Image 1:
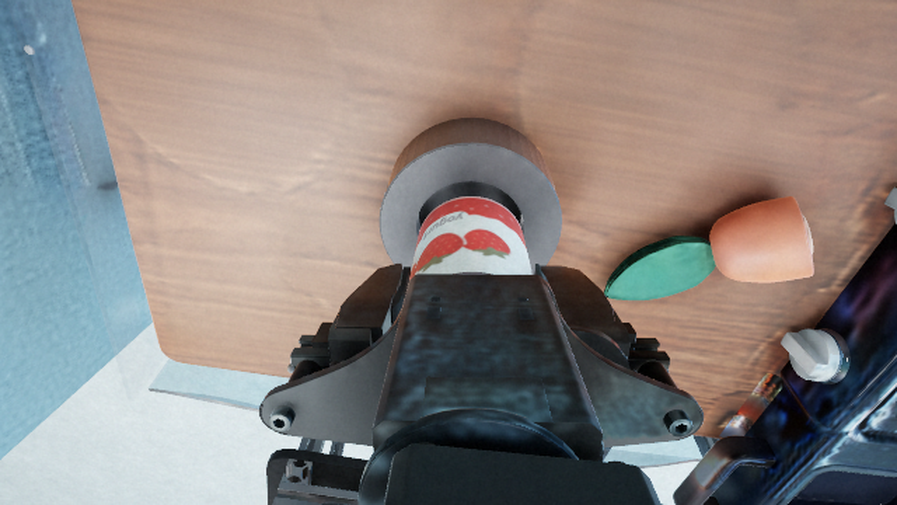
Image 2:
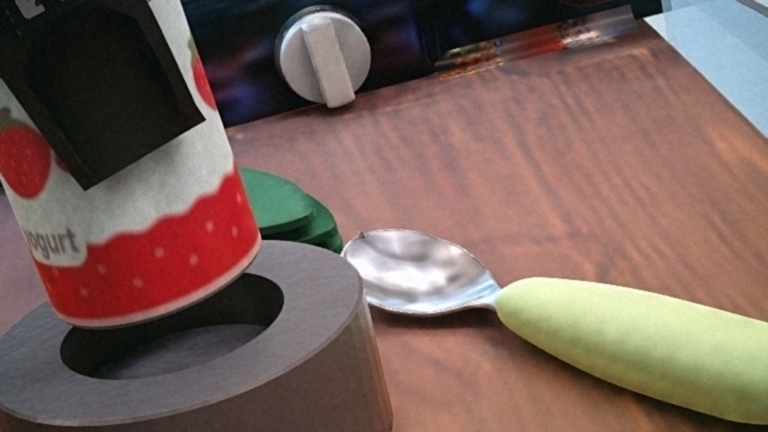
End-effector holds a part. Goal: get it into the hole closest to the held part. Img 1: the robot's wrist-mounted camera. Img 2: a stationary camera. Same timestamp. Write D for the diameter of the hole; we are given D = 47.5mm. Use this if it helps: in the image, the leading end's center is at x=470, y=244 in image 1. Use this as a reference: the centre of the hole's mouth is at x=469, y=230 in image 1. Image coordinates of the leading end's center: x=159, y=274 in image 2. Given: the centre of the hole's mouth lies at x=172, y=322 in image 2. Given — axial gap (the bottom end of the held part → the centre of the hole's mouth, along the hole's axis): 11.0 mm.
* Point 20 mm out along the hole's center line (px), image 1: x=469, y=256
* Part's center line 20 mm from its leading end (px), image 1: x=470, y=268
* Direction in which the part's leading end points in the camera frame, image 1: [0.03, -0.49, 0.87]
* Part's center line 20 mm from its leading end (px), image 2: x=126, y=188
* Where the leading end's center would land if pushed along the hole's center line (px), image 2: x=172, y=322
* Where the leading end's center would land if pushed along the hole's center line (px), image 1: x=470, y=230
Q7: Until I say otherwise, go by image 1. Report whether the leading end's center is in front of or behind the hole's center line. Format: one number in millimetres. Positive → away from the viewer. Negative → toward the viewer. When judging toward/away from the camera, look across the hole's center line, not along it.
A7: 0.1
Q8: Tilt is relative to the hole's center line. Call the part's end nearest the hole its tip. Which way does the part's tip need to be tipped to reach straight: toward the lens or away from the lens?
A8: Toward the lens, by 4.8°.
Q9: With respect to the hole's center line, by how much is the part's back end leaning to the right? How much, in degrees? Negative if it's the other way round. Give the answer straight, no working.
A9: 0.4
